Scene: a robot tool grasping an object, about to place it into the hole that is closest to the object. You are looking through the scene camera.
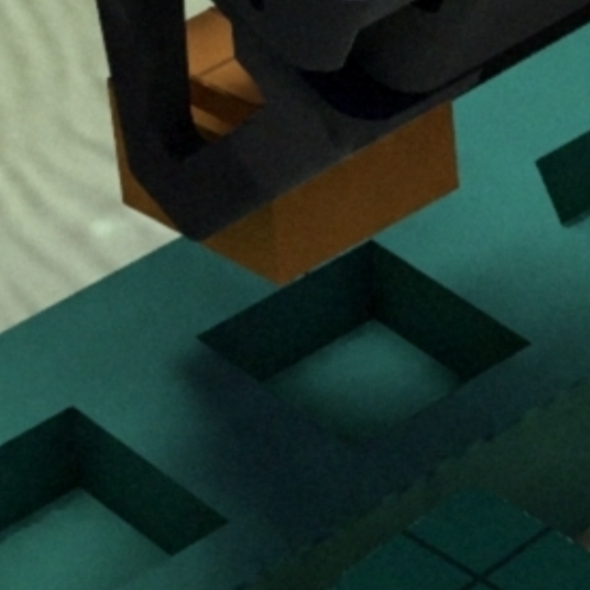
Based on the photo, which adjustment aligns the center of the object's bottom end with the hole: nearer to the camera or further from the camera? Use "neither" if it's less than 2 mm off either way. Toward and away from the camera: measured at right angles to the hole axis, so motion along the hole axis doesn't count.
Further
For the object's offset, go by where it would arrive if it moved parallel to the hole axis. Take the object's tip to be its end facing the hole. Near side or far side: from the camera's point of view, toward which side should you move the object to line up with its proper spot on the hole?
Far side
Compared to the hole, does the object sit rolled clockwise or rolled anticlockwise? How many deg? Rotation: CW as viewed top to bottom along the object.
Anticlockwise, 0.8°
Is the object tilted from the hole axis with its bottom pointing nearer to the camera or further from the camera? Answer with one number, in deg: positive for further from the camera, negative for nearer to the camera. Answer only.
-5.4
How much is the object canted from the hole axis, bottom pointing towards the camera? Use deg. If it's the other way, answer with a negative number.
5.4
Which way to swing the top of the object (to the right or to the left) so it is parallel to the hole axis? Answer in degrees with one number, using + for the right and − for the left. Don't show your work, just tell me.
3.3
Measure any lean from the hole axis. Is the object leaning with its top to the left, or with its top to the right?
Top to the left
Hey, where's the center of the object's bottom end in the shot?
[290, 196]
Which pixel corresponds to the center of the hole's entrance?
[363, 340]
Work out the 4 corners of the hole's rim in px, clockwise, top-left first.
[194, 337], [371, 238], [532, 343], [354, 448]
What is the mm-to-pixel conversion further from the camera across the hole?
4.5
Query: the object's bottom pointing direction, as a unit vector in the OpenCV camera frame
[0.09, 0.86, 0.50]
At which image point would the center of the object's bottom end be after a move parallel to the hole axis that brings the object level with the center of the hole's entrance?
[297, 368]
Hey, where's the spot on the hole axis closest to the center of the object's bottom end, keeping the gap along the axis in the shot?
[358, 168]
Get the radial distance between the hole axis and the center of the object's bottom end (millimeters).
10.7 mm
